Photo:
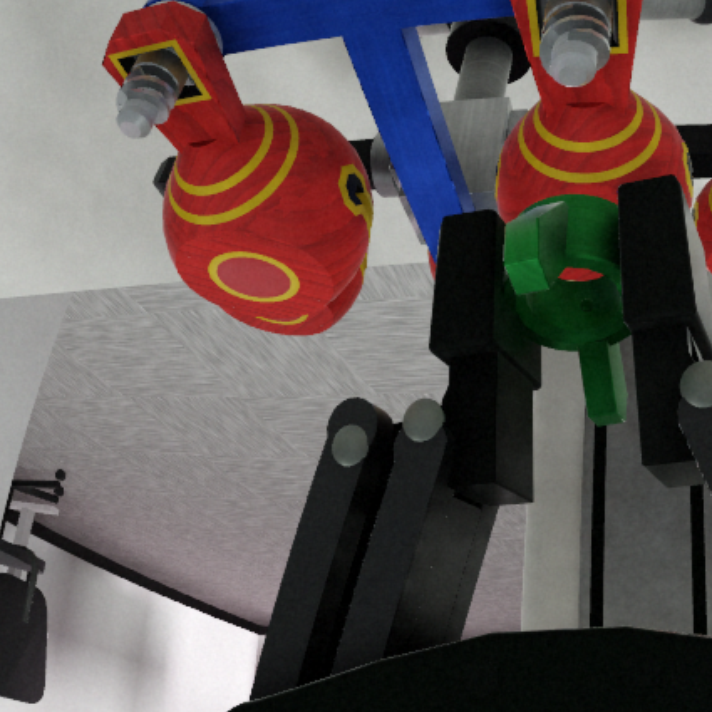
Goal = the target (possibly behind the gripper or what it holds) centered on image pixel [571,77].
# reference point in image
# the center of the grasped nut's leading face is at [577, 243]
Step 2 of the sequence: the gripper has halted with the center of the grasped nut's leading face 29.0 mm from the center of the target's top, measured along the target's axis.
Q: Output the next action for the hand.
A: Swing the grasped nut's rear end 9° further from the camera, pivoting on its leading end. Move the grasped nut 3 mm to the left and 2 mm nearer to the camera. Then push it straight on.

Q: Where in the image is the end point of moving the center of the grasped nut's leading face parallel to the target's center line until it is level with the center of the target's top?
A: [589, 89]

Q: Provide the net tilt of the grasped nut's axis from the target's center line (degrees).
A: 9°
